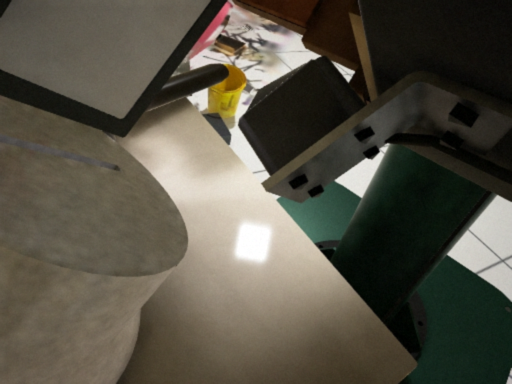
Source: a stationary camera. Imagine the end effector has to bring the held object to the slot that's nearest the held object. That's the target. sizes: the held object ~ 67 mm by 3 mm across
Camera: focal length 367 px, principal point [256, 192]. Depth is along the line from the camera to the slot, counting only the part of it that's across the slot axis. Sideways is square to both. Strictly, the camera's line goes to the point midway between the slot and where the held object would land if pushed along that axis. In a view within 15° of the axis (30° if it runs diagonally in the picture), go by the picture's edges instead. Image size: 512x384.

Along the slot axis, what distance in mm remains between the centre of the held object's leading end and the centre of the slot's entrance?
14.5 mm
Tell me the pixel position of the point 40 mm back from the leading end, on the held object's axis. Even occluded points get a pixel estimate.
[122, 8]
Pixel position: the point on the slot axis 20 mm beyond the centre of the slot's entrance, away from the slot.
[83, 107]
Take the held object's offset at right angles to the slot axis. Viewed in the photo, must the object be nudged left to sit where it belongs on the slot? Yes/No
No
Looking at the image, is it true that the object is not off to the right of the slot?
Yes
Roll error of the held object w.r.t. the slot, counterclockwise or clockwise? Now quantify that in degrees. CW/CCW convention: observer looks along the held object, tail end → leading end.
Counterclockwise, 1 deg
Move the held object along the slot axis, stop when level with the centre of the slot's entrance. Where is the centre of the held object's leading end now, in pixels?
[26, 145]
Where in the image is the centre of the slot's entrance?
[51, 151]
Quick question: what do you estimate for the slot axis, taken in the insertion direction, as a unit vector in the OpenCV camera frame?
[-0.64, 0.75, 0.15]
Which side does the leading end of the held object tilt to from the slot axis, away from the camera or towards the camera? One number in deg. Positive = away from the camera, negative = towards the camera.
0
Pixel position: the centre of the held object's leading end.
[50, 111]
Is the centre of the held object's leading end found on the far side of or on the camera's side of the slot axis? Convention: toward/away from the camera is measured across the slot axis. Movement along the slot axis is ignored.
Camera's side
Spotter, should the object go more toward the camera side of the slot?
No
